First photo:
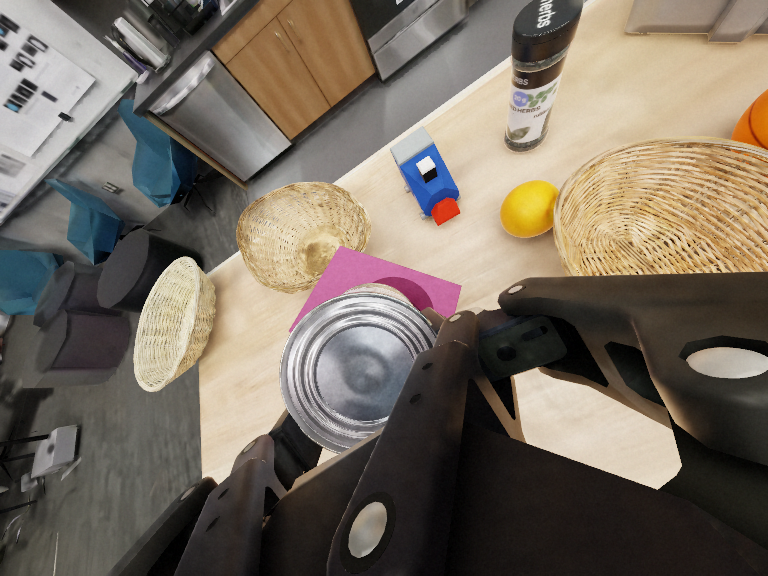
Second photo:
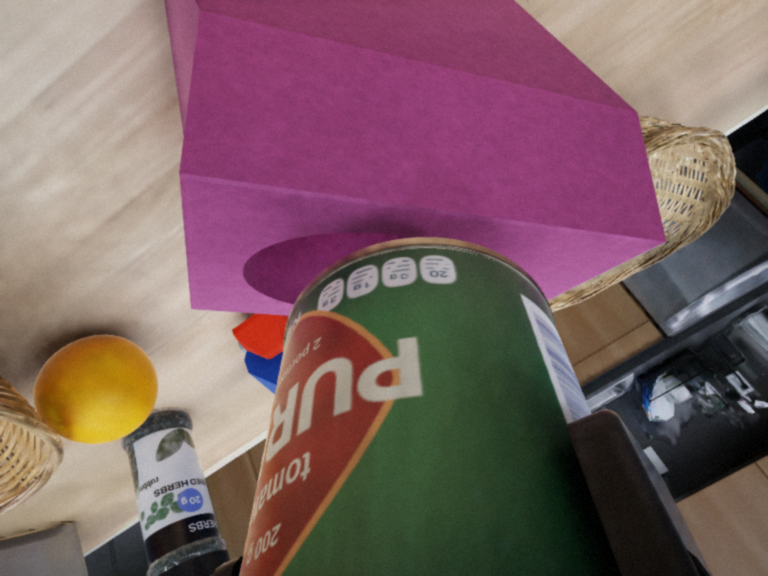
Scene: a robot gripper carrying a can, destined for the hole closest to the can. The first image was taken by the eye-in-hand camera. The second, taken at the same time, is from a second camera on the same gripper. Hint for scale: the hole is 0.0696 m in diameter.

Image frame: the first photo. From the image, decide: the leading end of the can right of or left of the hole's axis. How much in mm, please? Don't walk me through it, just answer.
15.8 mm left
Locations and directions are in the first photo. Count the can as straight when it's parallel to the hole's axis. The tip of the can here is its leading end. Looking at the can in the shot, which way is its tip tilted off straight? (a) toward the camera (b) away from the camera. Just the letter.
b
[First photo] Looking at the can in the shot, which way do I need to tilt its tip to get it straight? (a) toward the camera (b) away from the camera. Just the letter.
a
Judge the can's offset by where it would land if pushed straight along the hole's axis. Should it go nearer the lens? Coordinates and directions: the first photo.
No
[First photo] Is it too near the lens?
Yes
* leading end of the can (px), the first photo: (372, 329)
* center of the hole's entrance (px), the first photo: (394, 310)
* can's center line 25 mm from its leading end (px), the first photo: (371, 339)
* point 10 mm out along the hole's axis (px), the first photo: (395, 305)
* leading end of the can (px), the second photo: (418, 348)
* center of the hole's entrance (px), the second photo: (354, 279)
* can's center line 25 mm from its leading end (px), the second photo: (426, 431)
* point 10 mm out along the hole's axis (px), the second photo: (354, 309)
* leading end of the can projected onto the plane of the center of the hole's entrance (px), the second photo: (413, 242)
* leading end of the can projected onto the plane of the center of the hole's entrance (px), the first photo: (373, 340)
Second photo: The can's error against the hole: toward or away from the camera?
Toward
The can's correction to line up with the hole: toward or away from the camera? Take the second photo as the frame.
Away
